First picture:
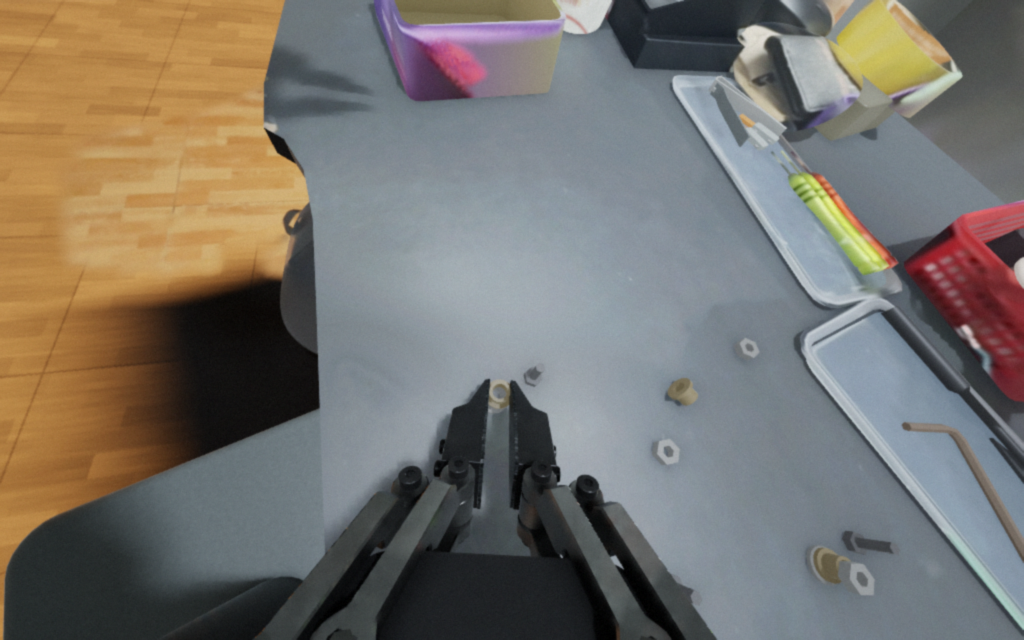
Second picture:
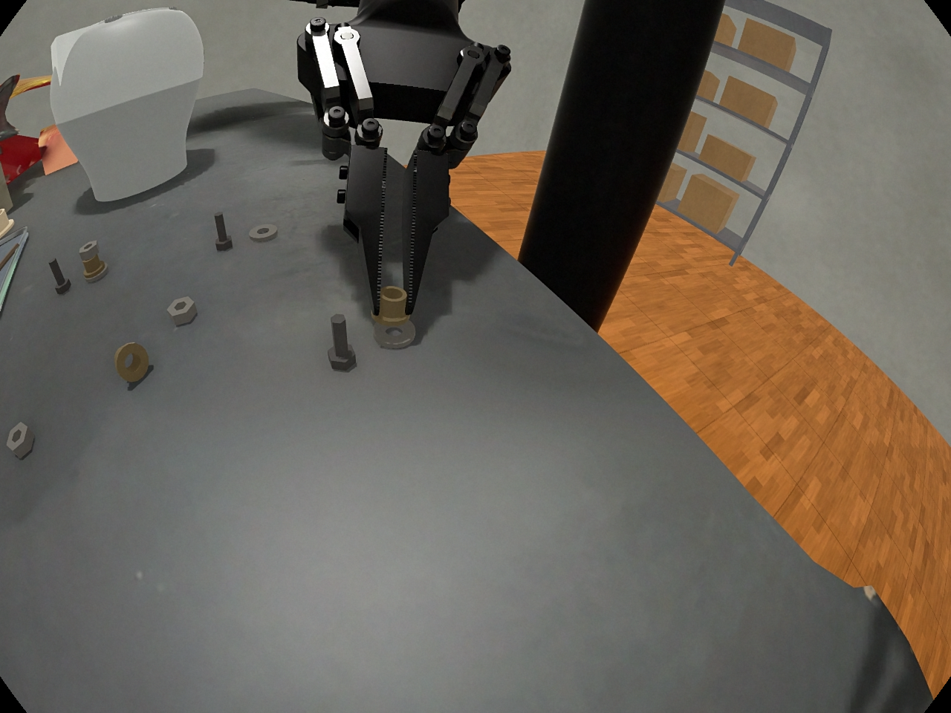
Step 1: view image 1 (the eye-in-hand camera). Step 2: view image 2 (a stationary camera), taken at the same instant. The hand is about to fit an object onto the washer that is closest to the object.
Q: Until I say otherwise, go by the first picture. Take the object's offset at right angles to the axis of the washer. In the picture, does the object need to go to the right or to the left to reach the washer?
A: It needs to go to the left.
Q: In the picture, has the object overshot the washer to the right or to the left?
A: It has overshot to the right.
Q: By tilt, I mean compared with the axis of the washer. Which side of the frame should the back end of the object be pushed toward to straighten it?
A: Right
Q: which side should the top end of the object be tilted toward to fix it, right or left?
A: right
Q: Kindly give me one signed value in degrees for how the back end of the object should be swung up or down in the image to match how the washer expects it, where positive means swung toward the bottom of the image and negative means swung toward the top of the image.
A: -3.8°
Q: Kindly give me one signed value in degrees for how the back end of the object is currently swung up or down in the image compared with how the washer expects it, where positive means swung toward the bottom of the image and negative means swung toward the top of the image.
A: +3.8°
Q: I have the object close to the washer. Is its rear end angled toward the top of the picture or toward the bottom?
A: Bottom
